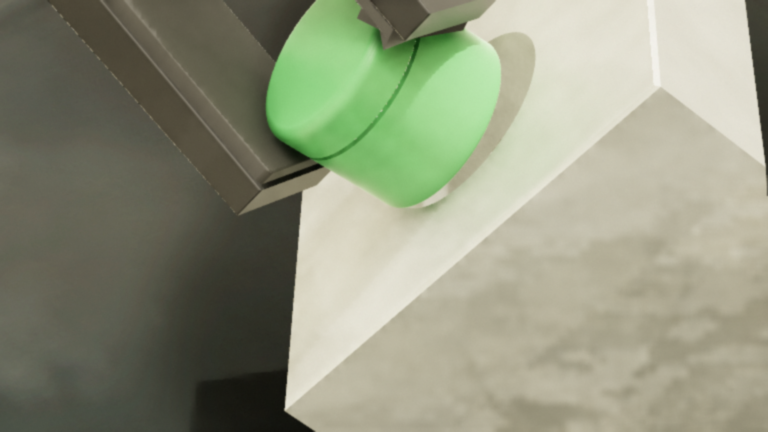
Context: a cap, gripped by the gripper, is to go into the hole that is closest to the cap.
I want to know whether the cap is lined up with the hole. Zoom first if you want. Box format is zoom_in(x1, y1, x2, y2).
zoom_in(310, 0, 690, 380)
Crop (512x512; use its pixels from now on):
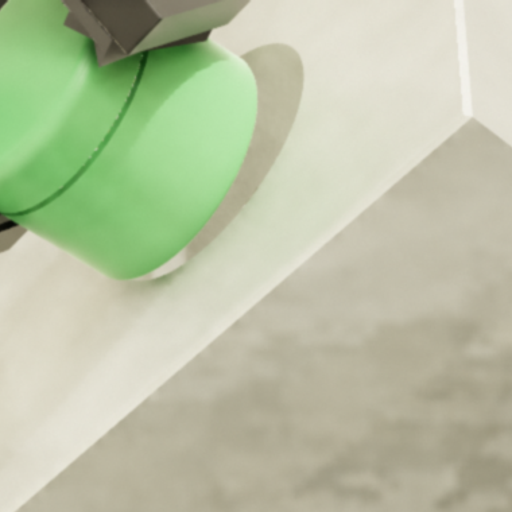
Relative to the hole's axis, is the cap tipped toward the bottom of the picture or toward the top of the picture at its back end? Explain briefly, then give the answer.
Leading end at (173, 168)
20 mm back along its center line: (50, 91)
If it were straight, that would be at (52, 79)
The difference has a component of 10.6 px toward the bottom of the picture
At about 8.16 px/mm, that's 10.6 / 8.16 = 1.3 mm
Its back end leans asin(1.3 / 20) = 4° that way, so its leading end points toward the top of the picture
=> down
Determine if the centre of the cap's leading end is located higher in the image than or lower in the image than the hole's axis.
lower
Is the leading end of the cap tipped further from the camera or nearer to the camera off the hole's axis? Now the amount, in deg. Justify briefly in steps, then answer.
Leading end at (173, 168)
20 mm back along its center line: (50, 91)
If it were straight, that would be at (52, 79)
The difference has a component of 4.8 px nearer to the camera
At about 2.85 px/mm, that's 4.8 / 2.85 = 1.7 mm
Its back end leans asin(1.7 / 20) = 5° that way, so its leading end points further from the camera
=> 5° further
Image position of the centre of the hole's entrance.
(207, 161)
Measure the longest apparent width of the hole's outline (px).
283
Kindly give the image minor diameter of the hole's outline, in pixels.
110
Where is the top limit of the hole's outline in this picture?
(291, 46)
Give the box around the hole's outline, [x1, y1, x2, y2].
[114, 43, 303, 280]
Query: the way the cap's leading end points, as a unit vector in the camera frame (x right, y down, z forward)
[0.76, 0.46, 0.46]
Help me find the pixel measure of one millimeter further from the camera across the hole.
3.1
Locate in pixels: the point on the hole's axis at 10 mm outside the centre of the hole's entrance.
(147, 117)
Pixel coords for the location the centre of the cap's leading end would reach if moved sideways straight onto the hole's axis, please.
(188, 147)
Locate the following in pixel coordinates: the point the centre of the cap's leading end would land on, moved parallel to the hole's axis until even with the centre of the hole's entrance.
(192, 181)
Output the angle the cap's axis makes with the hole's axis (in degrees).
6
